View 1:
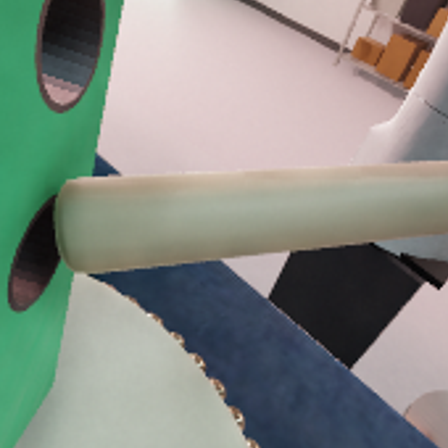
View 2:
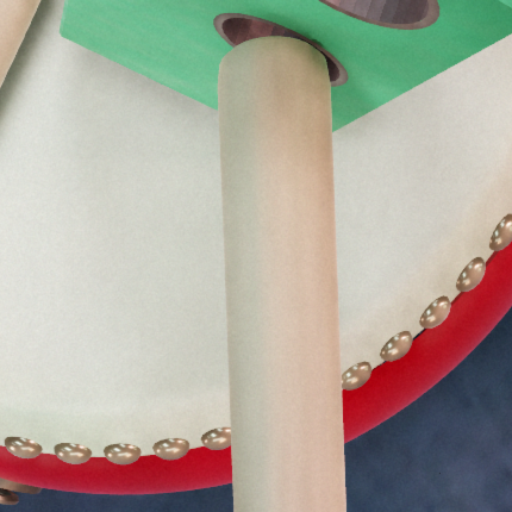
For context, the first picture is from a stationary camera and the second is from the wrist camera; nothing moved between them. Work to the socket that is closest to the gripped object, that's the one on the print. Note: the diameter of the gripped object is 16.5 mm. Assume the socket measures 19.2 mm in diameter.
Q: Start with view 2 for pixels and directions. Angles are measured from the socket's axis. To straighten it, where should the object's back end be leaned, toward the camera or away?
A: It should be leaned away from the camera.
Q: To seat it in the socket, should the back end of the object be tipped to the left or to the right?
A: left
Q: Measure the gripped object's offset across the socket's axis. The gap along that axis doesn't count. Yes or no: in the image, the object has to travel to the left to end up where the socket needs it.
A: No
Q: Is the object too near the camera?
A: Yes
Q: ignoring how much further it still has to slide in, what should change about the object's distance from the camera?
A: make it farther
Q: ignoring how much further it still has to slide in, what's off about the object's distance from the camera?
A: it's too close
